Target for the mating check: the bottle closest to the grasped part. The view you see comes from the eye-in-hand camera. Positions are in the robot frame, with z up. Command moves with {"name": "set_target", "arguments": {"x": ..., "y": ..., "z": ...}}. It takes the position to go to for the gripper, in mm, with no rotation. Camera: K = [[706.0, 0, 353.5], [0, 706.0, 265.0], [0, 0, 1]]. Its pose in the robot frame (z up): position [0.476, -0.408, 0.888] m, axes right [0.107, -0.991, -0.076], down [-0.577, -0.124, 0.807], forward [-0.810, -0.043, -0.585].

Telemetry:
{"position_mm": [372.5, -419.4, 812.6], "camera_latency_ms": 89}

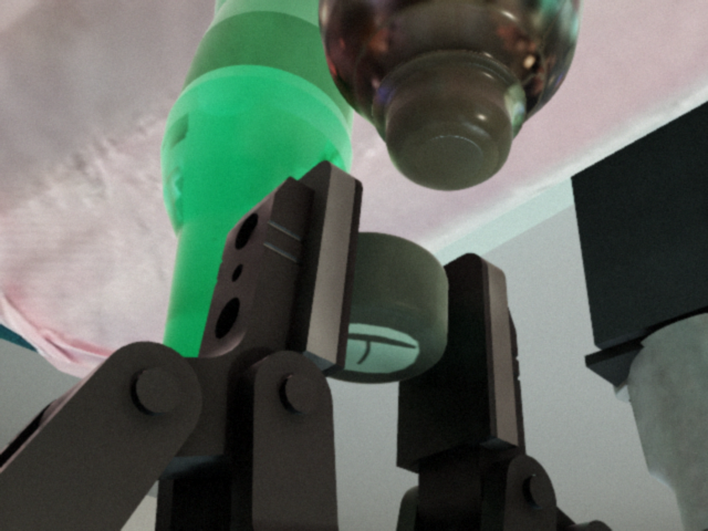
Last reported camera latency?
89 ms

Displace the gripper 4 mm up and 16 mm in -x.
{"name": "set_target", "arguments": {"x": 356.5, "y": -419.4, "z": 816.6}}

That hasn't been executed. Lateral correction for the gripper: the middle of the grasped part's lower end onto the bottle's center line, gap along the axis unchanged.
{"name": "set_target", "arguments": {"x": 377.4, "y": -433.1, "z": 812.6}}
